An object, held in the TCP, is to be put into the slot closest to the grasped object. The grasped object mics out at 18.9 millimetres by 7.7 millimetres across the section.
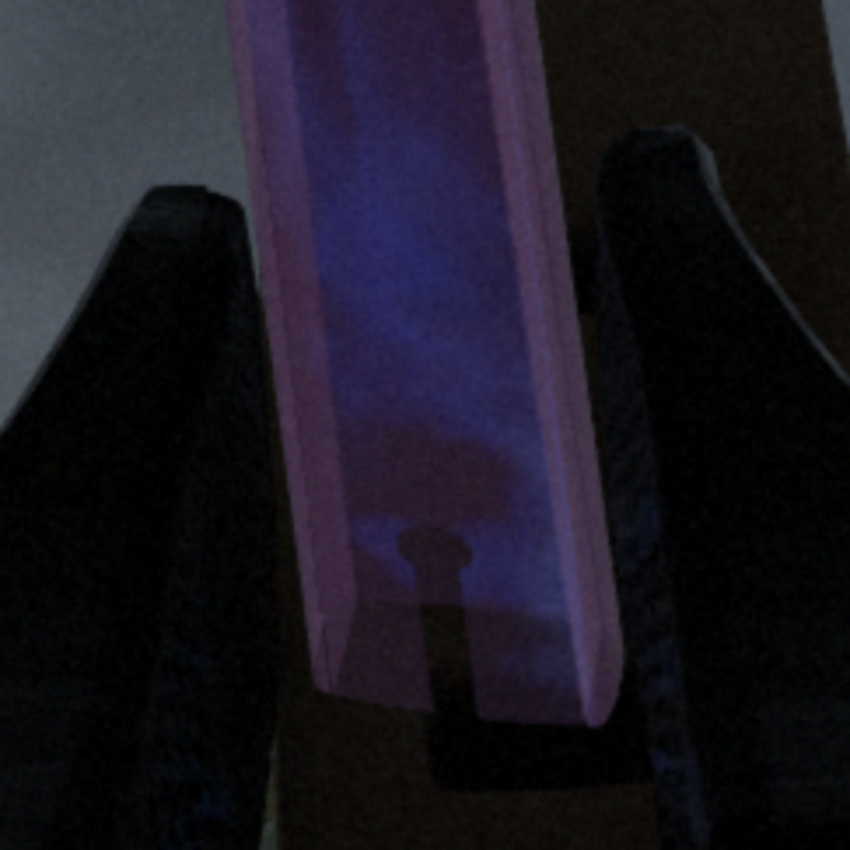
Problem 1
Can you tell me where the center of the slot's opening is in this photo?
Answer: (594, 711)
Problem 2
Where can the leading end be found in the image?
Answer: (468, 661)
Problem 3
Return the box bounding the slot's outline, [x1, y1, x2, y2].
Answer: [422, 634, 768, 791]
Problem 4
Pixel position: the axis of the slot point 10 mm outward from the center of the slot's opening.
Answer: (587, 636)
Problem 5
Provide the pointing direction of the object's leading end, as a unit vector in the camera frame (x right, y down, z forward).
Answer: [0.08, 0.69, 0.72]
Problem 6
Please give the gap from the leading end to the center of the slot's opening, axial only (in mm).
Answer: 3 mm
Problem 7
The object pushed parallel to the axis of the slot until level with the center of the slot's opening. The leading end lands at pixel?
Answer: (471, 680)
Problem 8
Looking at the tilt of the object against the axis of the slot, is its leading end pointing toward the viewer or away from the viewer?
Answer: Toward
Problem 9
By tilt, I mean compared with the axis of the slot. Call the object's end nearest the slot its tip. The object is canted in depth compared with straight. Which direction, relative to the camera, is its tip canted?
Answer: Toward the camera
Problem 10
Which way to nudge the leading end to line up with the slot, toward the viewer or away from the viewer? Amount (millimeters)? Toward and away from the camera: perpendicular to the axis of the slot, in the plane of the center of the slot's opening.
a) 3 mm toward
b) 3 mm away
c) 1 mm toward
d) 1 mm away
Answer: a
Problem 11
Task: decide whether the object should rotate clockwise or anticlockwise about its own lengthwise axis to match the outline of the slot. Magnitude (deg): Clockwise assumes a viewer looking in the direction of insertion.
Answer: Anticlockwise, 14 degrees
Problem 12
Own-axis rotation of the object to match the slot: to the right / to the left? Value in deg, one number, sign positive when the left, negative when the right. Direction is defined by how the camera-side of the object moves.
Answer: -14
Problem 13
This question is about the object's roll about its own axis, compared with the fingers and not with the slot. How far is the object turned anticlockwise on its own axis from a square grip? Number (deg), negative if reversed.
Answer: -13
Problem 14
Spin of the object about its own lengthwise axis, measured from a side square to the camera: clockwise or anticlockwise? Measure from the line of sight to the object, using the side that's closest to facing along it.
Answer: Clockwise
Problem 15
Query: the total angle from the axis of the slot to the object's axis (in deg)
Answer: 6 degrees
